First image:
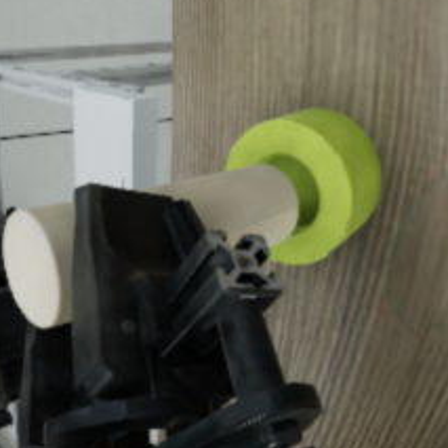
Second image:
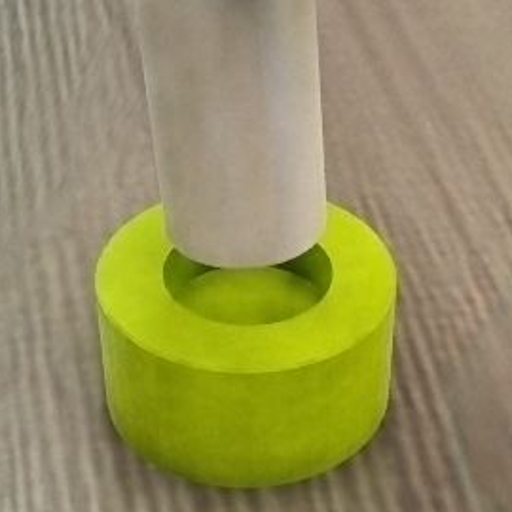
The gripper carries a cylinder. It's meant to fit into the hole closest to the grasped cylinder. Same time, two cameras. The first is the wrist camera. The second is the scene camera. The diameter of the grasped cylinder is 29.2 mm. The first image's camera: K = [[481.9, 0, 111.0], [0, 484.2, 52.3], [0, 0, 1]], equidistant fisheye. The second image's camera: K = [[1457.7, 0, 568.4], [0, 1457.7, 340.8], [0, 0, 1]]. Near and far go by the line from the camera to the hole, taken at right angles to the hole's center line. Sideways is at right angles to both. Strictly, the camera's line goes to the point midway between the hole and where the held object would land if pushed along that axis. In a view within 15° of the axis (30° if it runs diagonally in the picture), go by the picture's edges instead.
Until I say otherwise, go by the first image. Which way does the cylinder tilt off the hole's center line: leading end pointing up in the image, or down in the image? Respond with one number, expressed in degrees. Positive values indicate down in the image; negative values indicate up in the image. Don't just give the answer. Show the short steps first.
Leading end at x=264, y=204
50 mm back along its center line: x=157, y=238
If it were straight, that would be at x=163, y=252
The difference has a component of 15.7 px up in the image
At about 3.53 px/mm, that's 15.7 / 3.53 = 4.4 mm
Its tail end leans asin(4.4 / 50) = 5° that way, so its leading end points down in the image
Final answer: 5
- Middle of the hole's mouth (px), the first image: x=282, y=195
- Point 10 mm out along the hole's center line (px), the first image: x=267, y=202
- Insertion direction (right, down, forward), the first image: [0.78, -0.05, 0.62]
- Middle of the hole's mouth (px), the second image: x=248, y=271
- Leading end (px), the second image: x=247, y=225
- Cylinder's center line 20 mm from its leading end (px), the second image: x=238, y=130
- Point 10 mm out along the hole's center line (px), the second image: x=248, y=229
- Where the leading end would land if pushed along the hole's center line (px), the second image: x=247, y=272
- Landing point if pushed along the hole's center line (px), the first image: x=281, y=195
